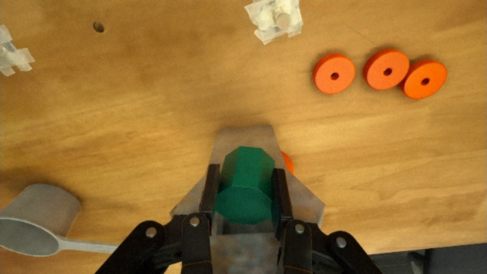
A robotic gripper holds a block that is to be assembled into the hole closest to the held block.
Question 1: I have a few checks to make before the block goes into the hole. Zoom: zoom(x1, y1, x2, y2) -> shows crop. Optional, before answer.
zoom(190, 160, 300, 270)
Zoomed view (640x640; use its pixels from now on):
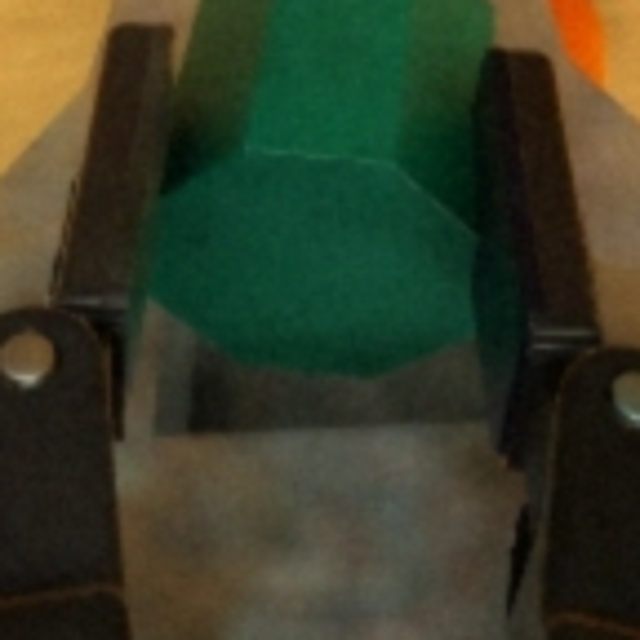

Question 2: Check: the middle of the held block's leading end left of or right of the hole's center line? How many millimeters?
0.5 mm right

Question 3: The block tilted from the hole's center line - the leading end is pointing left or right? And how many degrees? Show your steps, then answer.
Leading end at (324, 242)
30 mm back along its center line: (333, 75)
If it were straight, that would be at (302, 75)
The difference has a component of 30.4 px right
At about 8.72 px/mm, that's 30.4 / 8.72 = 3.5 mm
Its back end leans asin(3.5 / 30) = 7° that way, so its leading end points left
=> 7 deg left

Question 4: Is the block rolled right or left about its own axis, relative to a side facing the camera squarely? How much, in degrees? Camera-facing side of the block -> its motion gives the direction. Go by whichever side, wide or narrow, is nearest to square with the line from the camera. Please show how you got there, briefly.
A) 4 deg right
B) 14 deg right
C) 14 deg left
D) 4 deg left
Across its leading end, its midline runs from (252, 234) to (396, 250)
Square to the camera, that would run from (252, 238) to (396, 247)
So it's rolled about 4° left
=> D

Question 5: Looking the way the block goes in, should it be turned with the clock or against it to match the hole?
Against it

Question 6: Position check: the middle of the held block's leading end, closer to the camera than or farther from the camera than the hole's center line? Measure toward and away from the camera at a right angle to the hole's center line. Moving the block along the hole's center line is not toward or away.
farther

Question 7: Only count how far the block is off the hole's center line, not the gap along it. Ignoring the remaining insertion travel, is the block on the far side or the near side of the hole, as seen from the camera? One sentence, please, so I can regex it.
It is on the far side.

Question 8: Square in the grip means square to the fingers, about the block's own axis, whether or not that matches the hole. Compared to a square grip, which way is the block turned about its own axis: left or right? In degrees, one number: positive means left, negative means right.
+6
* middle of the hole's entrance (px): (324, 280)
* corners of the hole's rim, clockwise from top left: (180, 166), (470, 150), (501, 420), (151, 436)
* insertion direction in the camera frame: [0.09, 0.80, 0.59]
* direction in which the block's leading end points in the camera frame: [-0.03, 0.80, 0.59]
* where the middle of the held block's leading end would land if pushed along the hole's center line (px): (326, 262)
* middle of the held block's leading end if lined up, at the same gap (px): (322, 261)
